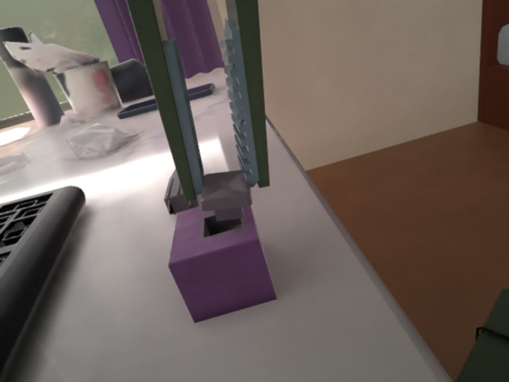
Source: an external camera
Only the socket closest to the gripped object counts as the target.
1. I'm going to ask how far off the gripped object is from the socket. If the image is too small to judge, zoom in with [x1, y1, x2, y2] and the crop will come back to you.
[190, 160, 300, 270]
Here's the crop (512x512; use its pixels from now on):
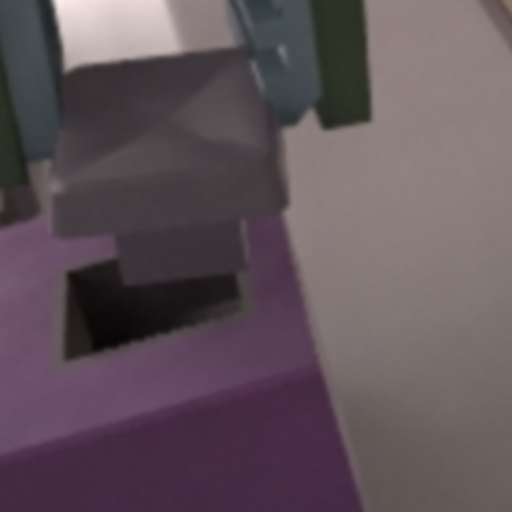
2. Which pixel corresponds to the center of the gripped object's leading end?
(185, 241)
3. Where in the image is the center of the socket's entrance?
(149, 290)
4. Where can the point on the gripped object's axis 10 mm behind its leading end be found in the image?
(165, 126)
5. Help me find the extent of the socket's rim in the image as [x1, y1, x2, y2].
[63, 225, 242, 362]
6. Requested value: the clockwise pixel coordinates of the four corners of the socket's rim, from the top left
(65, 272), (227, 225), (242, 310), (63, 362)
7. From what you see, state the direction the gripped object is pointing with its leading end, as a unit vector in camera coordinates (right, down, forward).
[0.10, 0.83, 0.55]
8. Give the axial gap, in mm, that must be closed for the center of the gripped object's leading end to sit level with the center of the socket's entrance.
6 mm
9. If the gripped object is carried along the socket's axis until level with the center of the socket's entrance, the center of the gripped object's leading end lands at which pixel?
(206, 303)
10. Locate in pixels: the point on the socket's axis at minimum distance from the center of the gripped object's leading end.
(128, 229)
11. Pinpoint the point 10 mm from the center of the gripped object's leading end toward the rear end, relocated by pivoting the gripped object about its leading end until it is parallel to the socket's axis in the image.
(145, 120)
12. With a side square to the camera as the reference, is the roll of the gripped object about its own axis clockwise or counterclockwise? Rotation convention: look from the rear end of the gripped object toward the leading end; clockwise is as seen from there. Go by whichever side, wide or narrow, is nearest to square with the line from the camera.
clockwise
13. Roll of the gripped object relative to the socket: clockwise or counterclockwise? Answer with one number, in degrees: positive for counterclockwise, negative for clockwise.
-5
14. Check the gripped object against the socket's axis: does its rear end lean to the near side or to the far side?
near side
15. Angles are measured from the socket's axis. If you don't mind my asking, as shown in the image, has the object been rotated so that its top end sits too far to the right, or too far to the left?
Its top end sits 7° too far to the right.
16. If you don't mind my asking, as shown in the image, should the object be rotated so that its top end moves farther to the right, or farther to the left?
Its top end should move 7° farther to the left.
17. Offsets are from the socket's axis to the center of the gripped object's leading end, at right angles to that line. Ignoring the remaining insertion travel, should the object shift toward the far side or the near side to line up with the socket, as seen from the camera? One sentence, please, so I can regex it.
It should shift toward the far side.
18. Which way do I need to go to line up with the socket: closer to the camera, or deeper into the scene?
Deeper into the scene.
